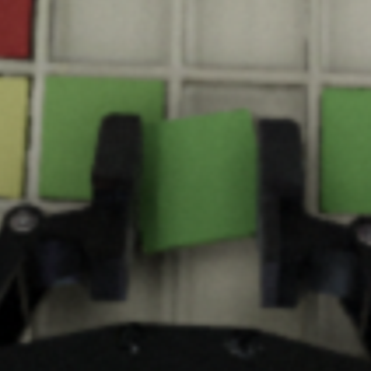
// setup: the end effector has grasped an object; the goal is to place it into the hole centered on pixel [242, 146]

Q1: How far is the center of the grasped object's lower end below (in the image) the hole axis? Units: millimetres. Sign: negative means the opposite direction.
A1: 7.3
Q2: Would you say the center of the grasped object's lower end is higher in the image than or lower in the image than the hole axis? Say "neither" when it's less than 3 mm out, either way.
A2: lower
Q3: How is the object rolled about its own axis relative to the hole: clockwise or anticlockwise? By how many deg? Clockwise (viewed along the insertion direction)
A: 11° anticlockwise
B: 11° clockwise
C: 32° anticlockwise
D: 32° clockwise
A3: A
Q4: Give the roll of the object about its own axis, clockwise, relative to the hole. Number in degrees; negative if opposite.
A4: -11
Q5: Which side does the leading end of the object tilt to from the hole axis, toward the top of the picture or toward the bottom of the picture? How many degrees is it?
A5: Can't tell exactly from this view: somewhere between 4° up and 42° down. I'd look again from closer, or from another side.
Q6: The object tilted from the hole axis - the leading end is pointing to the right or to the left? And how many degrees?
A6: Can't tell exactly from this view: somewhere between 37° left and 9° right. I'd look again from closer, or from another side.
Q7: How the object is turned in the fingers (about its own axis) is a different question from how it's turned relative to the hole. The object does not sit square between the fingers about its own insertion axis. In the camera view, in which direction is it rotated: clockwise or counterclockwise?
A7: Counterclockwise
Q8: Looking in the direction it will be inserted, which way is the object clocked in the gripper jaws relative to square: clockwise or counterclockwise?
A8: Counterclockwise
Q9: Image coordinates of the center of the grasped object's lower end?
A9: (198, 182)
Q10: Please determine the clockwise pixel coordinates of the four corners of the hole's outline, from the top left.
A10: (181, 80), (308, 85), (305, 213), (177, 207)
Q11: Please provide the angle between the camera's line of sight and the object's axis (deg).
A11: 16
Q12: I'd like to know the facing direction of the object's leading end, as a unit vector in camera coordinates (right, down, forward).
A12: [0.05, 0.44, 0.90]
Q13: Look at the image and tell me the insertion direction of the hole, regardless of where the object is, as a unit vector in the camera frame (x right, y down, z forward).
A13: [0.05, 0.14, 0.99]
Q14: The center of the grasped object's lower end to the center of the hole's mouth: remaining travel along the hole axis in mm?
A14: Hard to tell when looking along the axis: probably 0 to 14 mm. A look from the side would help.
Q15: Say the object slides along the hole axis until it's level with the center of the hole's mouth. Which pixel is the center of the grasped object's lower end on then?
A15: (198, 181)
